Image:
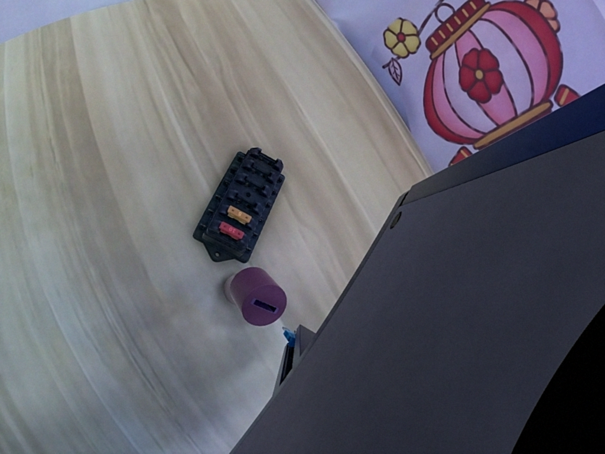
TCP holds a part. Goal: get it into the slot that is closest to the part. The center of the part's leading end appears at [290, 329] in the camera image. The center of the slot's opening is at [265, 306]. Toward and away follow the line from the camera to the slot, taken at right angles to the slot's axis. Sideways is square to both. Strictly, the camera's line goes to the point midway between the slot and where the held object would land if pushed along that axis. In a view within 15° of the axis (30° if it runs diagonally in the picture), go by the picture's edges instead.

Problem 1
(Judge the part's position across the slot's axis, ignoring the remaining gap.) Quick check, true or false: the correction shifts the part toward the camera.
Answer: True
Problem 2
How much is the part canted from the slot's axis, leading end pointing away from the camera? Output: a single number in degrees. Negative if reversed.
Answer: 2.9
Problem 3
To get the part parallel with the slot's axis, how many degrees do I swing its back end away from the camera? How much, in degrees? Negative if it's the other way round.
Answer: 2.9
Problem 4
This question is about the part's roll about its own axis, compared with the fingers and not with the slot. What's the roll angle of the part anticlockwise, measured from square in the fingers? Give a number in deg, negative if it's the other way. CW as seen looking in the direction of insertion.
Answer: 2.1
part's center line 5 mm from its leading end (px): [293, 333]
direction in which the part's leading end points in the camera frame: [-0.43, -0.24, 0.87]
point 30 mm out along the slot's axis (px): [283, 329]
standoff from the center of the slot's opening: 30 mm
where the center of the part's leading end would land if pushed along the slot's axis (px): [271, 306]
